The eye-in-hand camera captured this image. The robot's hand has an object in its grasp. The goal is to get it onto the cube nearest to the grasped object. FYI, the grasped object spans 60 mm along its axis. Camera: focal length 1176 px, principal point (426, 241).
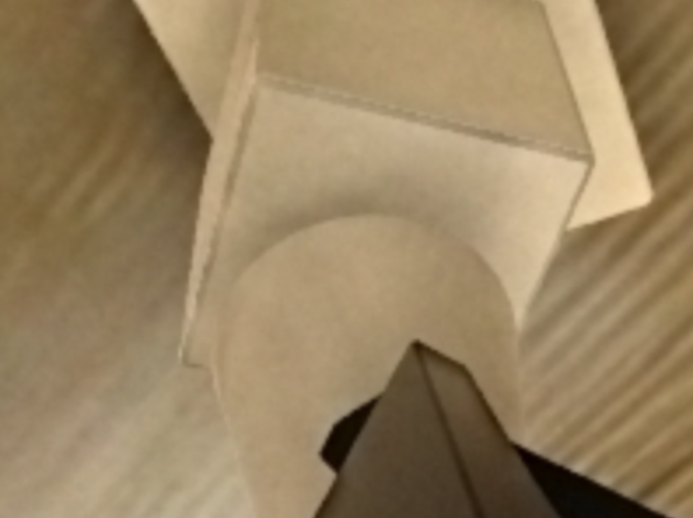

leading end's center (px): (366, 351)
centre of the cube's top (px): (379, 268)
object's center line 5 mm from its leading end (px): (372, 384)
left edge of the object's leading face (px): (212, 367)
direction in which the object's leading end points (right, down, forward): [-0.14, -0.42, 0.90]

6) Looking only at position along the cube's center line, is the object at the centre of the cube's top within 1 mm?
no
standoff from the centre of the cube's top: 9.4 mm
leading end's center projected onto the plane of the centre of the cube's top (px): (362, 278)

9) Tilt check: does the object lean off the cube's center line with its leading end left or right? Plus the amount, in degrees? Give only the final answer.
left, 4 degrees

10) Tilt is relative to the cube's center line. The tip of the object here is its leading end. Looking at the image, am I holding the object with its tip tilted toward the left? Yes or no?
Yes

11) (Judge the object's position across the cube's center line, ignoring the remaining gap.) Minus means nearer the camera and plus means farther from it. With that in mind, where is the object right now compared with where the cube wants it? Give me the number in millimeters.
+1.0 mm

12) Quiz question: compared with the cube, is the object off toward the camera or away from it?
Away from it

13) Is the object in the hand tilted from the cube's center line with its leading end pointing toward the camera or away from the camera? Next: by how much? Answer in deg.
away, 12 degrees
